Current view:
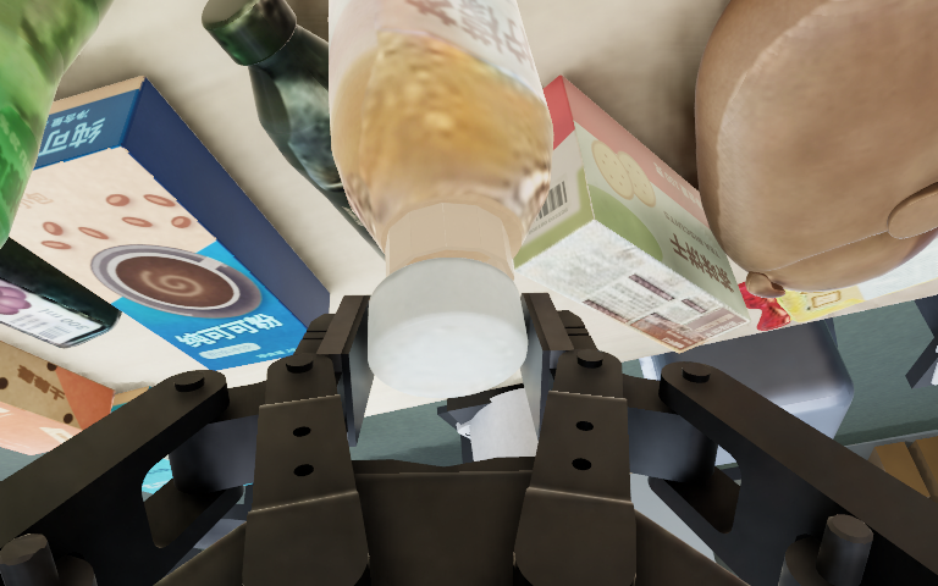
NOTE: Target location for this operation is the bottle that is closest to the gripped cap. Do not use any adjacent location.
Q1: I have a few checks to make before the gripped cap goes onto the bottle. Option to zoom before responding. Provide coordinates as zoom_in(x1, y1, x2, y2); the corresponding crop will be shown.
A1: zoom_in(350, 190, 600, 440)
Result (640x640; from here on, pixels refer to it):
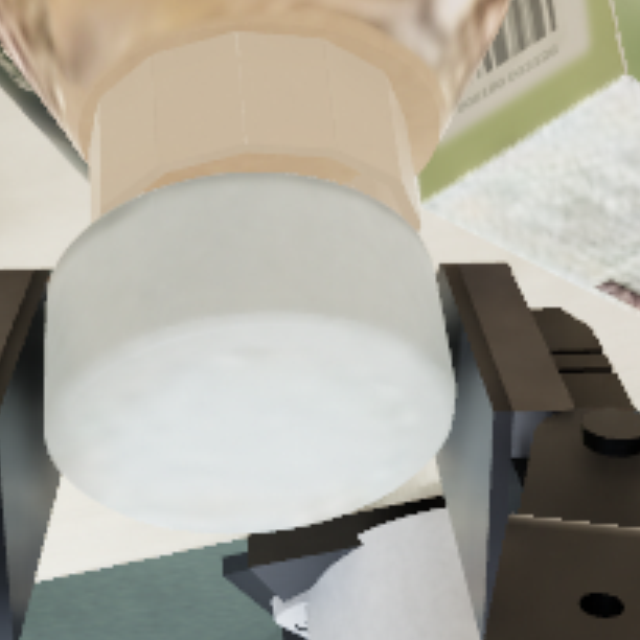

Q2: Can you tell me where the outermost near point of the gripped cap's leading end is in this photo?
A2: (230, 167)

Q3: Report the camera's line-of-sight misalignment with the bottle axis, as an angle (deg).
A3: 57°

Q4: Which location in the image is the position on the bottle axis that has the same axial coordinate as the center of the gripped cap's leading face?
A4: (260, 283)

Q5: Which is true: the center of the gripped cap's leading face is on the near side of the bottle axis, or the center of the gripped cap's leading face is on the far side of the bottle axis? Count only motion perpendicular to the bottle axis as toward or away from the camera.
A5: Far side

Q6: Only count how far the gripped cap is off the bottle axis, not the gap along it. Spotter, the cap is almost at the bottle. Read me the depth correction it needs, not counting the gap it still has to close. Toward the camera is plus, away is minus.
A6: +2 mm

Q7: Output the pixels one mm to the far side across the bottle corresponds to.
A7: 5.4

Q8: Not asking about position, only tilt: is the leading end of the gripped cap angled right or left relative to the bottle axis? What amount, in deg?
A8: Left, 1°

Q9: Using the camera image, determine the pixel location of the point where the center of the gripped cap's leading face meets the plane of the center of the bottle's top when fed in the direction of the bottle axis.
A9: (238, 255)

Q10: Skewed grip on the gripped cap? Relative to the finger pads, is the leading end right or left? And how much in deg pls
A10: Left, 4°

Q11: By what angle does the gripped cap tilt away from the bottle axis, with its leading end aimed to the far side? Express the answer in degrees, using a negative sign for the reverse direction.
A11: 5

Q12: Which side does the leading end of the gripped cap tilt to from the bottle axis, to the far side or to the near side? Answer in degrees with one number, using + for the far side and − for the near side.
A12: 5

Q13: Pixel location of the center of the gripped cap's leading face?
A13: (241, 296)

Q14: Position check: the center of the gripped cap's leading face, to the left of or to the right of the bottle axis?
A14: Left

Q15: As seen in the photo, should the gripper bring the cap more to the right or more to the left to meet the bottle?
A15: It should bring it more to the right.

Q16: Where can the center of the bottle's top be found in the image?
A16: (257, 242)

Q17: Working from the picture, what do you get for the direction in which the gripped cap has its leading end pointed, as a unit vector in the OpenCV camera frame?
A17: [-0.09, -0.79, 0.61]
